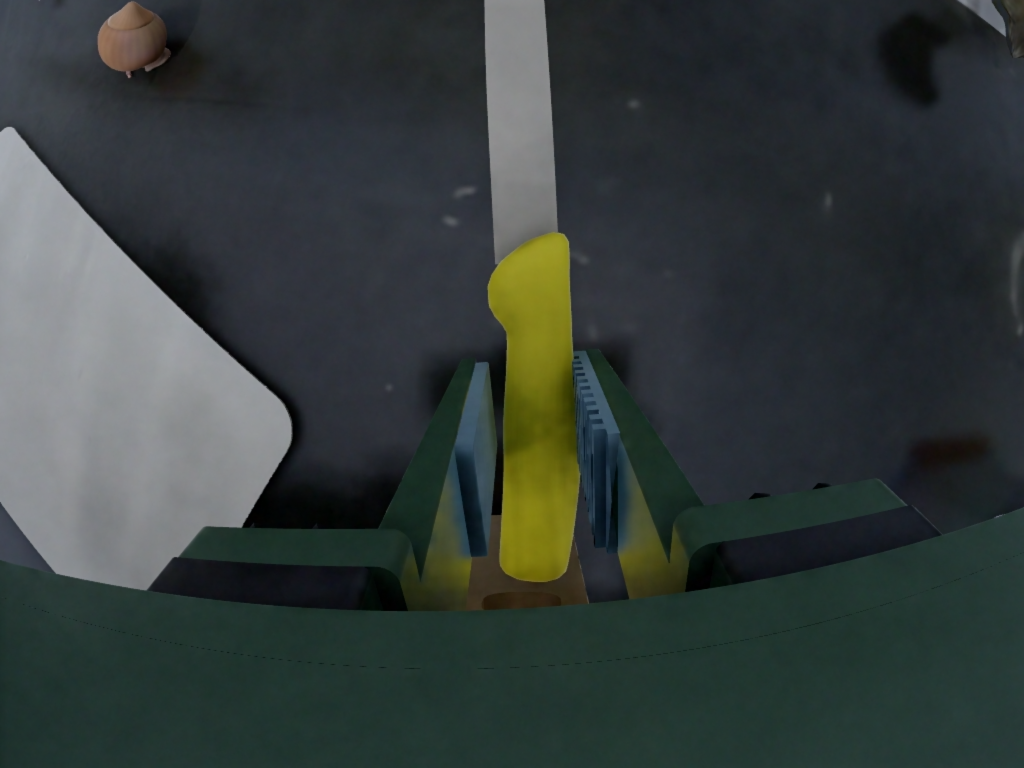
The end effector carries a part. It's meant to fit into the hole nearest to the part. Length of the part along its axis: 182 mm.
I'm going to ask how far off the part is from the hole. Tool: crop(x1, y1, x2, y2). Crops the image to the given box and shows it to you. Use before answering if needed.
crop(390, 230, 820, 660)
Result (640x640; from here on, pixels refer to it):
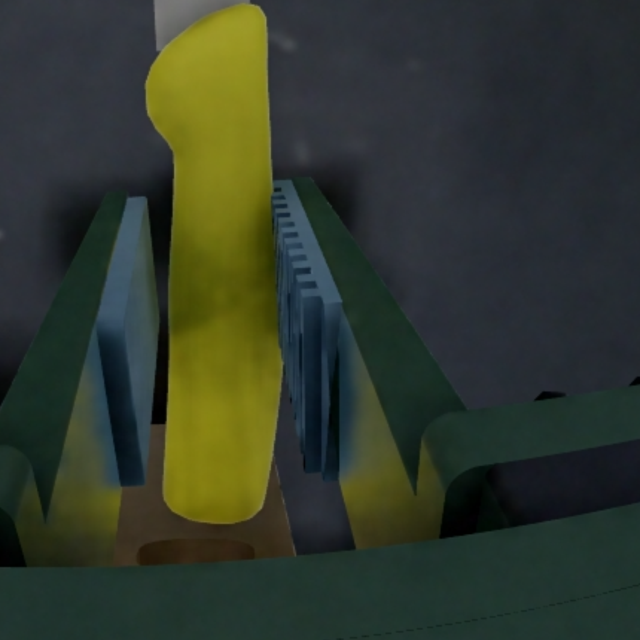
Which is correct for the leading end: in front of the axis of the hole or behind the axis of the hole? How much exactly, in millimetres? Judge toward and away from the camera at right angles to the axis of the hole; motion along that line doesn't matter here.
behind, 0.5 mm
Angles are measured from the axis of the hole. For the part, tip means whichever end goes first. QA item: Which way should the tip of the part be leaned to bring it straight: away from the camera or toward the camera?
The tip should be leaned 14° toward the camera.
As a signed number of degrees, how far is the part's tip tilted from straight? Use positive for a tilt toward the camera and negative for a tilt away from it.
-14°
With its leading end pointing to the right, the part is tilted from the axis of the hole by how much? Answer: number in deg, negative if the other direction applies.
-1
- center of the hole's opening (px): (196, 556)
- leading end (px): (217, 517)
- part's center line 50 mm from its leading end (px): (220, 281)
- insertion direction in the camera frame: [0.02, 0.99, 0.11]
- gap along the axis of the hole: 8.5 mm
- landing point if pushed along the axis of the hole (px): (218, 554)
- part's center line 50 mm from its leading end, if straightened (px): (214, 261)
